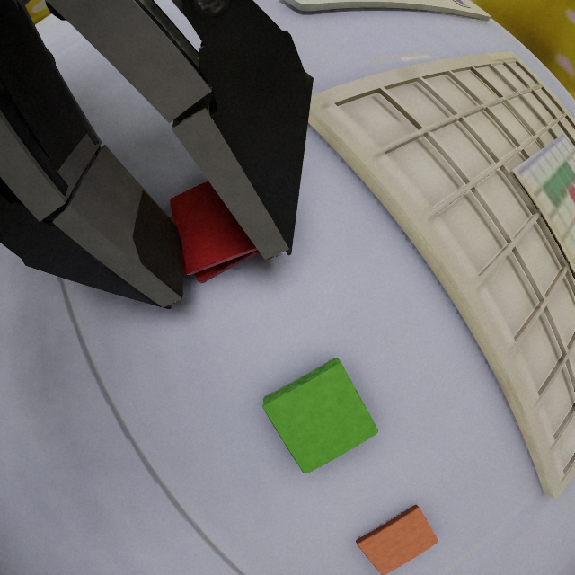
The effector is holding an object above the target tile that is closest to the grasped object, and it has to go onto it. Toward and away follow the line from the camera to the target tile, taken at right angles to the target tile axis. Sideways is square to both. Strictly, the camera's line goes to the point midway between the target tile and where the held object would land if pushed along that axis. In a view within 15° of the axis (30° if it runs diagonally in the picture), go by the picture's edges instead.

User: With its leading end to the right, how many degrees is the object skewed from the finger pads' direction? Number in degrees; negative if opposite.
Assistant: 0
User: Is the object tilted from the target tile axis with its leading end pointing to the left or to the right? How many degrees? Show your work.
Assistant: Leading end at (215, 221)
10 mm back along its center line: (200, 211)
If it were straight, that would be at (208, 206)
The difference has a component of 9.7 px to the left
At about 3.75 px/mm, that's 9.7 / 3.75 = 2.6 mm
Its top leans asin(2.6 / 10) = 15° that way, so its leading end points to the right
Answer: 15° right
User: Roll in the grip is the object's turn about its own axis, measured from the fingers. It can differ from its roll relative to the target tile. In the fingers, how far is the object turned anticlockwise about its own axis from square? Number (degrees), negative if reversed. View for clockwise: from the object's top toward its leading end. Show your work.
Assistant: Across its leading end, its midline runs from (180, 237) to (255, 205)
Square in the fingers, that would run from (181, 240) to (254, 202)
So it's rolled about 5° clockwise
Answer: -5
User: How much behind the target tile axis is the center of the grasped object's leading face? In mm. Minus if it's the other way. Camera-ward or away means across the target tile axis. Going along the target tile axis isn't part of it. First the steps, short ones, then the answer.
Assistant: Leading end at (215, 221), target tile at (217, 229)
Gap along the axis ≈ 6.3 mm
Pushed straight on, it lands at (219, 229)
Its miss has a component of 1.6 px toward the viewer
Scale that way ≈ 2.8 px/mm
Offset = 1.6 / 2.8 = 0.6 mm
Answer: -0.6
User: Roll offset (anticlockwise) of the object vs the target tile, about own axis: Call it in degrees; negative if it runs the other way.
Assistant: -13
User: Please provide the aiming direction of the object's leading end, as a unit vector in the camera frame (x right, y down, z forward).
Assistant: [0.19, 0.06, 0.98]
